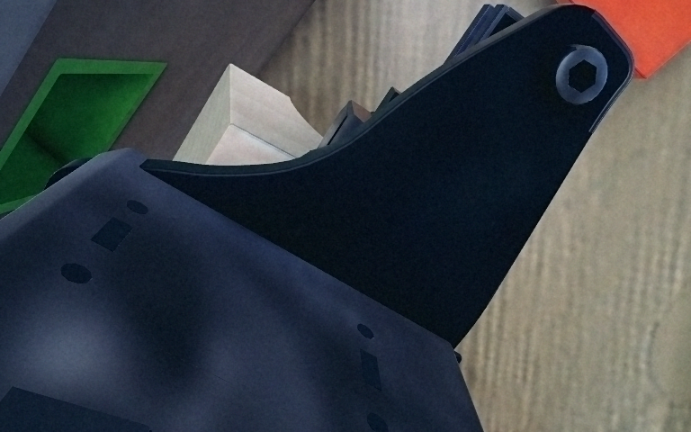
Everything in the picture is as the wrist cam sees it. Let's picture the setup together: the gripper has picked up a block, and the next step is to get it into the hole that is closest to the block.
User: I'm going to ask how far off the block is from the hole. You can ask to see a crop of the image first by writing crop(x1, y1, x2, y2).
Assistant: crop(0, 0, 410, 410)
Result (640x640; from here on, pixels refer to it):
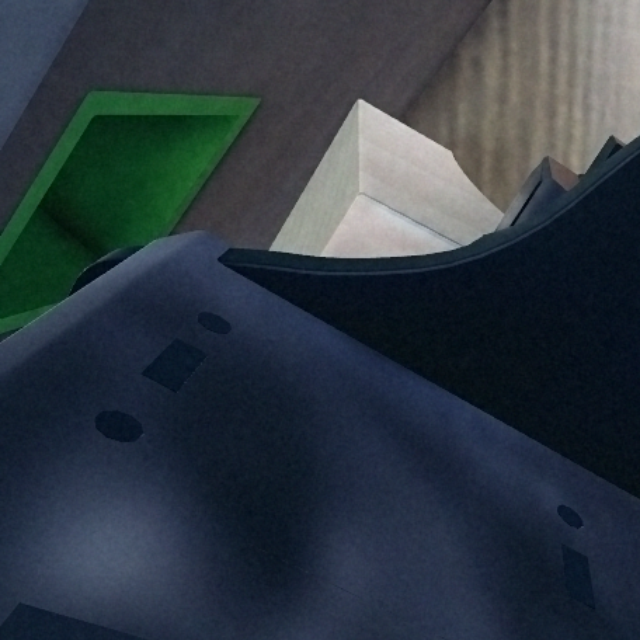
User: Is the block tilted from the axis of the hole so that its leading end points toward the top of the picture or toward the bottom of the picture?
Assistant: down
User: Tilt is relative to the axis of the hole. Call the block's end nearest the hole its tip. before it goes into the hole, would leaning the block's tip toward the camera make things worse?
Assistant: yes
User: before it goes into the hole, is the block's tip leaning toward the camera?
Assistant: yes
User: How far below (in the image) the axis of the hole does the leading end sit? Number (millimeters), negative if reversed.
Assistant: -13.3
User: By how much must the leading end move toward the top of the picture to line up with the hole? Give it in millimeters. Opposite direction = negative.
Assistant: -13.3
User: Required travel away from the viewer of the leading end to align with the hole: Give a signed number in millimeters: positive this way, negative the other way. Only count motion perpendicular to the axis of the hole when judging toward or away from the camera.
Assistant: 3.5
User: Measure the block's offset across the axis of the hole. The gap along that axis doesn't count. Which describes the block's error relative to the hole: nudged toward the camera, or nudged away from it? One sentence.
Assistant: It's nudged toward the camera.
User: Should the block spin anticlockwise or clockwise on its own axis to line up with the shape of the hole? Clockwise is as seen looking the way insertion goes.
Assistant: clockwise
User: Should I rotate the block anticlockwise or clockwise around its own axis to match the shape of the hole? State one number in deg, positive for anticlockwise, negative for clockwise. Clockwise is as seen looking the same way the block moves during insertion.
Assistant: -5
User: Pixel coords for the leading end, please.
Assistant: (300, 235)
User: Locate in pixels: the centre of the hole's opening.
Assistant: (112, 213)
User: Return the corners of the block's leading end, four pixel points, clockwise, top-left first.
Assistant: (357, 96), (361, 189), (237, 389), (256, 269)
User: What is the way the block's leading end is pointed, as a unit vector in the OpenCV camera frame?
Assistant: [-0.80, -0.39, -0.46]
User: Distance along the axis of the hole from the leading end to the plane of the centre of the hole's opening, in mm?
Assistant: 20.1 mm
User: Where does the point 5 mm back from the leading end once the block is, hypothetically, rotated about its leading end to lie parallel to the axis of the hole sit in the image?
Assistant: (330, 261)
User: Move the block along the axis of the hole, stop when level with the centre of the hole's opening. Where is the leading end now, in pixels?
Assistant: (179, 130)
